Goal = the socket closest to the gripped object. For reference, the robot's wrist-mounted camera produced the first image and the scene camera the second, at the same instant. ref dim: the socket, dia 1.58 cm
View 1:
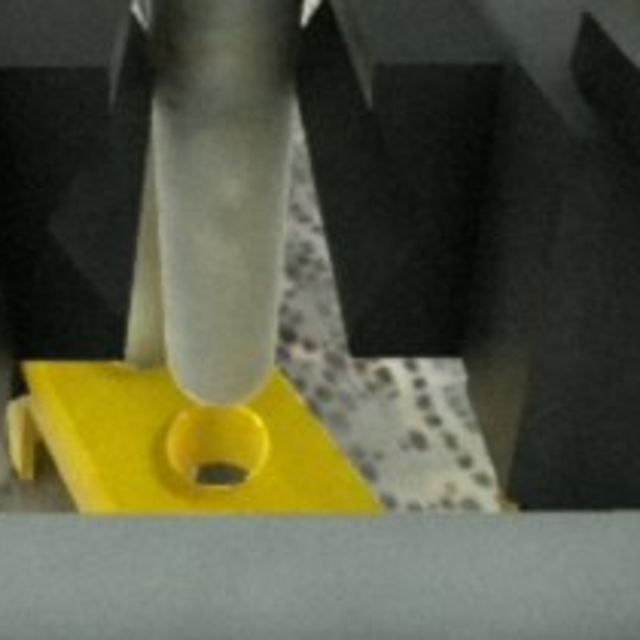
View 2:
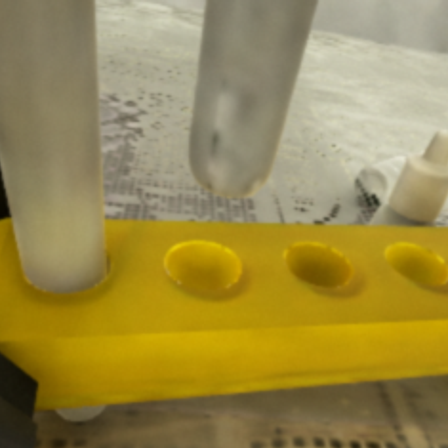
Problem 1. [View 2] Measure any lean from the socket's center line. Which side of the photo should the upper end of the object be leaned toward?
The left.
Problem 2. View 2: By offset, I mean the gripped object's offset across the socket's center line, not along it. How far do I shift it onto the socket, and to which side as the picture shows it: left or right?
2.1 mm to the left
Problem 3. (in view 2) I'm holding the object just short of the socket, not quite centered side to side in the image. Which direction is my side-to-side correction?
Leftward.
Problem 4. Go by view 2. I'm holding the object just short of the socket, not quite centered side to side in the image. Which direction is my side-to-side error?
Rightward.
